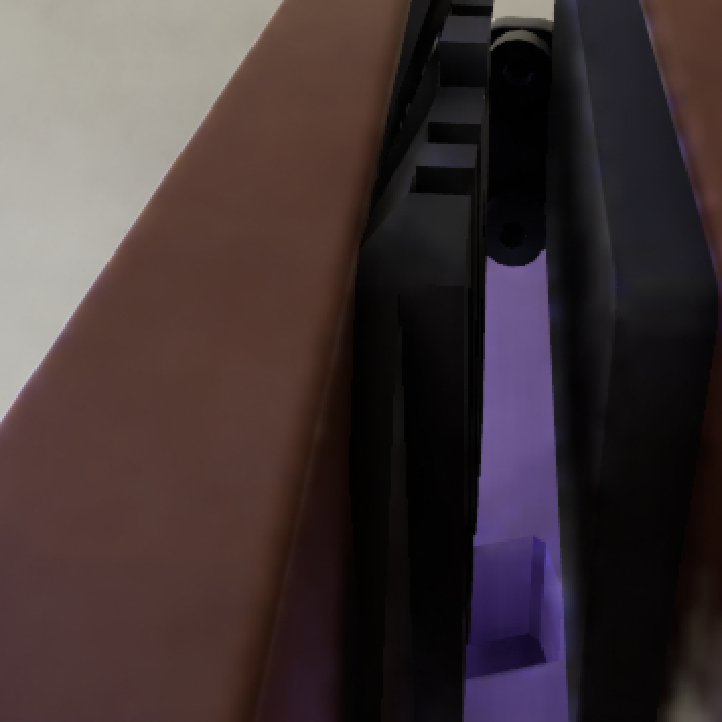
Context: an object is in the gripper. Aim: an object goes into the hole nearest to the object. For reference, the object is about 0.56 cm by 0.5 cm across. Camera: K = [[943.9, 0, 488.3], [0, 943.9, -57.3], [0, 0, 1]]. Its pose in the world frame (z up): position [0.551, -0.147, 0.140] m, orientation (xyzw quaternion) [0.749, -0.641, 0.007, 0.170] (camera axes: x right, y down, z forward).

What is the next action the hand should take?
Swing the object's back end 3° closer to the camera, pivoting on its leading end. Twist it 19° counterclockwise, as seen from its back end. Move the object 3 mm closer to the camera. Then slide it straight in.
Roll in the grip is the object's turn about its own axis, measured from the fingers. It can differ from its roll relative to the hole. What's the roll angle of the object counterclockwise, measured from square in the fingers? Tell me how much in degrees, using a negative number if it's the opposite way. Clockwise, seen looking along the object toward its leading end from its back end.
-5
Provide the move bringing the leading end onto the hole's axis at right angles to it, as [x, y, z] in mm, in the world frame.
[-0.2, 1.5, 3.2]
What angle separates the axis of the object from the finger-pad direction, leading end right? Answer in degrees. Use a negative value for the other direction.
0
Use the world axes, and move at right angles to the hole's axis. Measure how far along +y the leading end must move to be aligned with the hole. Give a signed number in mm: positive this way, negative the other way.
1
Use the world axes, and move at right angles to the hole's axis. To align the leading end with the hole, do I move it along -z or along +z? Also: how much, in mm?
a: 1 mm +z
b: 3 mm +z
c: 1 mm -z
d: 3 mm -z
b
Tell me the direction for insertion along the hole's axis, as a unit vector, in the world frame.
[-0.99, -0.15, 0.00]
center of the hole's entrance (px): (491, 603)
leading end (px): (514, 251)
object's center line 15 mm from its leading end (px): (520, 55)
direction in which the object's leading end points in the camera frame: [-0.03, 0.98, 0.20]
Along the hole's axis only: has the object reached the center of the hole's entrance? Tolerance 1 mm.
no
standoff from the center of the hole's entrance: 28 mm
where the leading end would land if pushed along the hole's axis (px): (500, 564)
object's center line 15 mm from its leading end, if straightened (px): (522, 59)
